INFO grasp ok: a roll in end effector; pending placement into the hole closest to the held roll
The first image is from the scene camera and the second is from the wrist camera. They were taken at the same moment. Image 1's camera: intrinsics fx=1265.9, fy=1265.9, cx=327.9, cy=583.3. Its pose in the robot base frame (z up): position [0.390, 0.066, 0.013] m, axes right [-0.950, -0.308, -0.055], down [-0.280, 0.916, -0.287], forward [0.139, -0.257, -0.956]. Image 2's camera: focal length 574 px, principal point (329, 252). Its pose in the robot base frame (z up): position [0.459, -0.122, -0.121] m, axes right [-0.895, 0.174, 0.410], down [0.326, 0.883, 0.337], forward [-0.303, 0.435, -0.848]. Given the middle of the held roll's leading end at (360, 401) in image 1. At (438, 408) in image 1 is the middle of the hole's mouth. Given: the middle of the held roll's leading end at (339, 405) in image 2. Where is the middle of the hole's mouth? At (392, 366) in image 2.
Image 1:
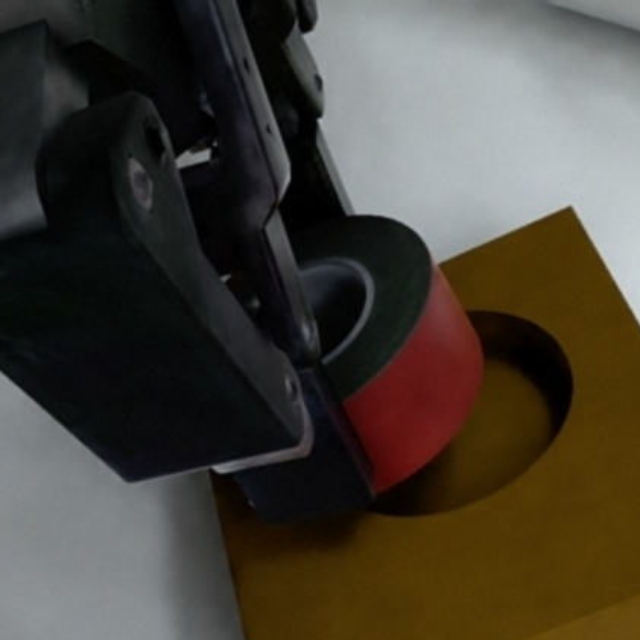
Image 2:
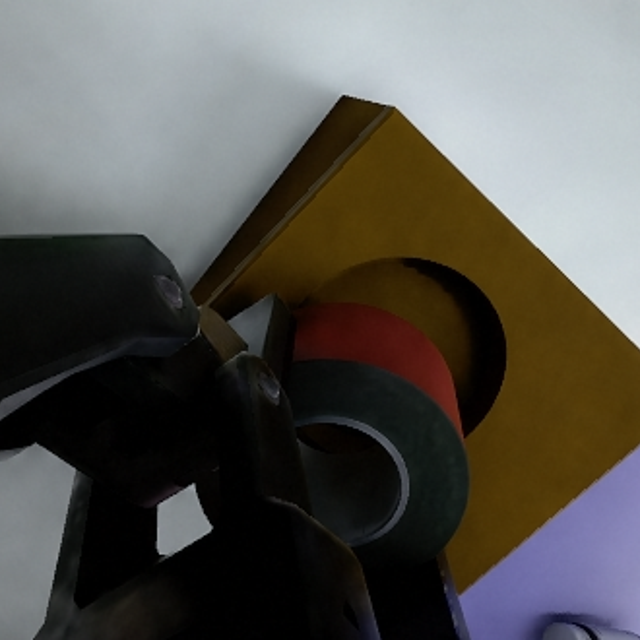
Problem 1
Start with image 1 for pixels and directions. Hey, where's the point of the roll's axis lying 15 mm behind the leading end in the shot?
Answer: (327, 352)
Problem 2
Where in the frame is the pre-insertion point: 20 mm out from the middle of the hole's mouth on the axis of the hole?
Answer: (408, 338)
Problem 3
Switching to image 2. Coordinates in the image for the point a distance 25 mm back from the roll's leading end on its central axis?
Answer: (329, 482)
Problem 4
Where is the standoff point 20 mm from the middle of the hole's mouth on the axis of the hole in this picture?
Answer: (404, 411)
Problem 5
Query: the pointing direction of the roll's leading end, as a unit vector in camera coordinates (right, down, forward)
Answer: [0.09, -0.32, 0.94]
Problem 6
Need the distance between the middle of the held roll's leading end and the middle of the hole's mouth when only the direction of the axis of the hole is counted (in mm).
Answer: 5.6 mm
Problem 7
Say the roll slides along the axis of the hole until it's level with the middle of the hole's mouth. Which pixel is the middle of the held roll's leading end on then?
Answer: (338, 393)
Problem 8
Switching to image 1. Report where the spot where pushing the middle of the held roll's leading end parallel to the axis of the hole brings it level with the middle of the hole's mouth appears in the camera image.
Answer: (369, 419)
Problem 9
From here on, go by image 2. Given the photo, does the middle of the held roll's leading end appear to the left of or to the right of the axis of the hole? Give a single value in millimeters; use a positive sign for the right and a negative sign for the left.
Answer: -13.5
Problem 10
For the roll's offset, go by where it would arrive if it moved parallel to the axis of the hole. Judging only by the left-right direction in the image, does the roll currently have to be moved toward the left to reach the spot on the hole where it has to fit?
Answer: No
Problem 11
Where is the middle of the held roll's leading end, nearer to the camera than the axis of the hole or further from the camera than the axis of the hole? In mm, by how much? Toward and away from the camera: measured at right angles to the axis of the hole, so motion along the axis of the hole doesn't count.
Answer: Further, 4.8 mm
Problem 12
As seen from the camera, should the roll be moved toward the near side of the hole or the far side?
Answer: near
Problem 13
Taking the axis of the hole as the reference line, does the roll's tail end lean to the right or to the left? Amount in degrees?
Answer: Left, 6°
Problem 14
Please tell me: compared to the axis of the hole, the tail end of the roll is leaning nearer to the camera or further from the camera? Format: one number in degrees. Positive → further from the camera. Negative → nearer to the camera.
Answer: 3
